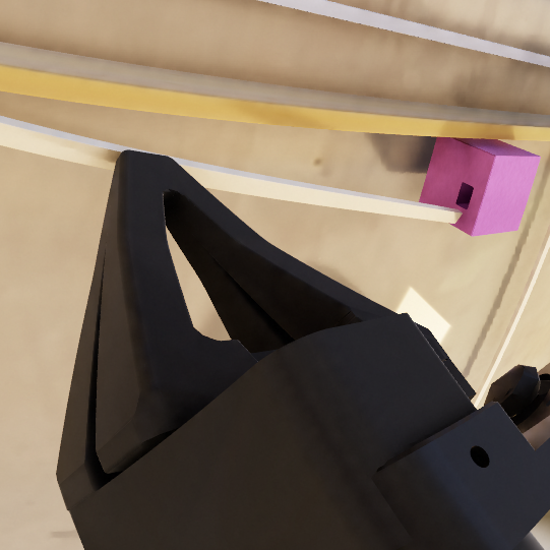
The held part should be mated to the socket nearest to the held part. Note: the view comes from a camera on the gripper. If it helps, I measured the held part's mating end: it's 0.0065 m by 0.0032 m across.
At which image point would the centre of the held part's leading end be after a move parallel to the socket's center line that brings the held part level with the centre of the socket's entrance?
(461, 216)
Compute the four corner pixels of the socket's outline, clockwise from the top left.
(462, 181), (474, 187), (467, 210), (455, 204)
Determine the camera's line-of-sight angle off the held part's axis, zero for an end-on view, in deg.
31
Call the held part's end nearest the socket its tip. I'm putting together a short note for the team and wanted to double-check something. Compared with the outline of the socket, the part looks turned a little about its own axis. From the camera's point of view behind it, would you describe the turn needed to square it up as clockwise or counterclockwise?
Counterclockwise
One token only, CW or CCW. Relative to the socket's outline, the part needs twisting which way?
CCW
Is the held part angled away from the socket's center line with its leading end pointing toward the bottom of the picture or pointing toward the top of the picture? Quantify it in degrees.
5° down
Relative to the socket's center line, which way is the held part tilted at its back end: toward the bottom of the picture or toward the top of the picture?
up
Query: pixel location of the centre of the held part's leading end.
(456, 216)
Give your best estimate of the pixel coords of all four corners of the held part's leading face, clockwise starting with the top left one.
(457, 208), (462, 213), (455, 224), (450, 219)
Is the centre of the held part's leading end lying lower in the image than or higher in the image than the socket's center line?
lower
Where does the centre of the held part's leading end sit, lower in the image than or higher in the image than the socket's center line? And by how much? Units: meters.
0.009 m lower
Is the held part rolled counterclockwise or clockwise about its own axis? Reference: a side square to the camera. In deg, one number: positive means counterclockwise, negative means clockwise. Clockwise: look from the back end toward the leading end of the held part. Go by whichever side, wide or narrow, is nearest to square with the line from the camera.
-33
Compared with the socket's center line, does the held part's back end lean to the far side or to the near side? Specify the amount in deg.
12° to the near side
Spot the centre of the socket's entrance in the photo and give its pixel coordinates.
(464, 195)
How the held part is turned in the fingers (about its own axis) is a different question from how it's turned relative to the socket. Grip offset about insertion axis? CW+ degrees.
-10°
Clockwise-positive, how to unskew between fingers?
+10°
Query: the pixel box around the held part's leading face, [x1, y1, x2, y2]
[450, 208, 462, 224]
